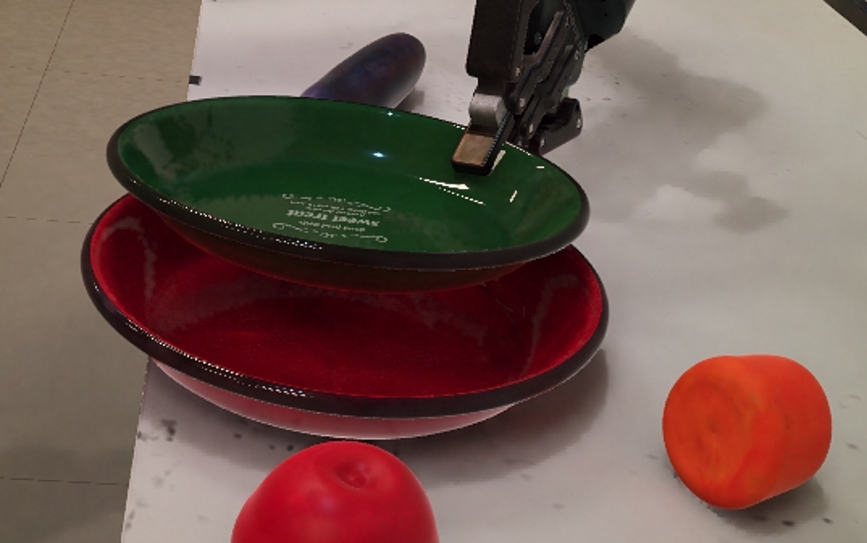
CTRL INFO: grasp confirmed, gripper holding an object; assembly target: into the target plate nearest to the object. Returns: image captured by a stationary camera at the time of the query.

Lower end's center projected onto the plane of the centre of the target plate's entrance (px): (340, 245)
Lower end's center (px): (343, 226)
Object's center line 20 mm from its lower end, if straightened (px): (347, 188)
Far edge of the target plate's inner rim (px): (360, 166)

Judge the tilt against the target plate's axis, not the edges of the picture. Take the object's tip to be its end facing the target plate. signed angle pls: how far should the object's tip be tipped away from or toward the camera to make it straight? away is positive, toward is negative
+5°

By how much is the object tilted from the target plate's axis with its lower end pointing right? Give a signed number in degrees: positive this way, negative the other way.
-1

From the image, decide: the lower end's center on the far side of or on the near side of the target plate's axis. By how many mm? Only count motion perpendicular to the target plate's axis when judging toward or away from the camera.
Far side, 15.4 mm

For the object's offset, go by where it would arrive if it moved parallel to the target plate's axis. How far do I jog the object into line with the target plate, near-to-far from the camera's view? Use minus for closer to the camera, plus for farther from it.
-15.4 mm
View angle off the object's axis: 70 degrees
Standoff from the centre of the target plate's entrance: 10.3 mm
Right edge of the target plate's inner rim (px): (594, 292)
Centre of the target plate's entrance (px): (348, 261)
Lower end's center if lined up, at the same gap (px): (351, 241)
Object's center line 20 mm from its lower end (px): (348, 187)
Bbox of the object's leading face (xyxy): [171, 169, 512, 296]
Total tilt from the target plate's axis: 5 degrees
